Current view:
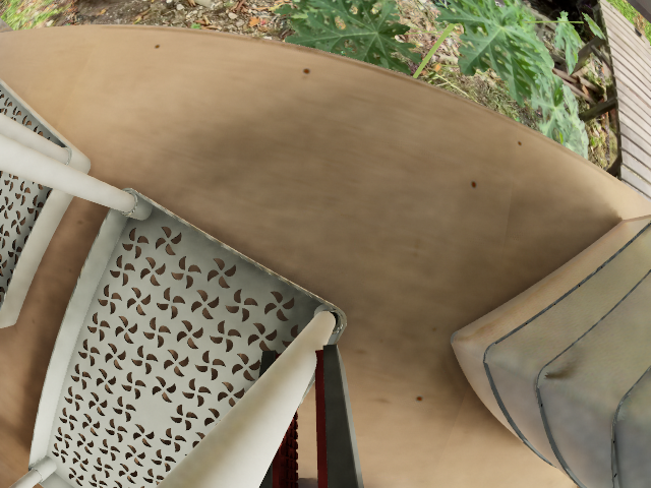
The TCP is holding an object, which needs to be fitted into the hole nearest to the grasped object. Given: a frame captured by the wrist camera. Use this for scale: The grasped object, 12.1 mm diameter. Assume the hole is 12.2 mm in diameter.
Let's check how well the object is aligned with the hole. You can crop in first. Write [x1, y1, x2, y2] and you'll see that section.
[270, 260, 380, 370]
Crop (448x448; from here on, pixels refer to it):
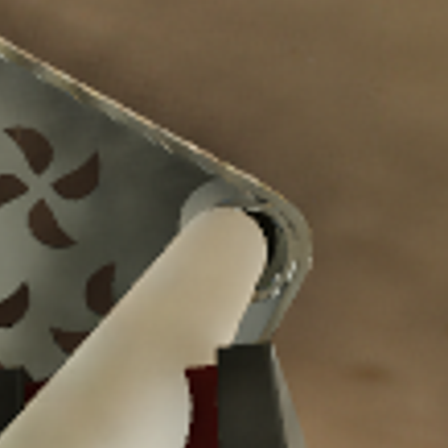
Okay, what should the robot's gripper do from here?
Swing the object's back end 12° right, pivoting on its leading end. Move the object 0.0038 m right and 0.0019 m toward the bottom of the picture. Then slide it straight in.
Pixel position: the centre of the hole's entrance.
(243, 251)
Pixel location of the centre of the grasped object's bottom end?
(223, 250)
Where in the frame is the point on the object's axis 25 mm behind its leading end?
(199, 287)
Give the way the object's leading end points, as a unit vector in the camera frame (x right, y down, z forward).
[0.11, 0.05, 0.99]
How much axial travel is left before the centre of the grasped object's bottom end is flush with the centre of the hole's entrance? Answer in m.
Hard to tell from nearly end-on: about 0.0070 to 0.0270 m. A look from the side would help.
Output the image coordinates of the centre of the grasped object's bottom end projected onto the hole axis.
(250, 263)
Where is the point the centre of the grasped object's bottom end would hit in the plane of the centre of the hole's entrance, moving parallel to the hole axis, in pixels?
(217, 239)
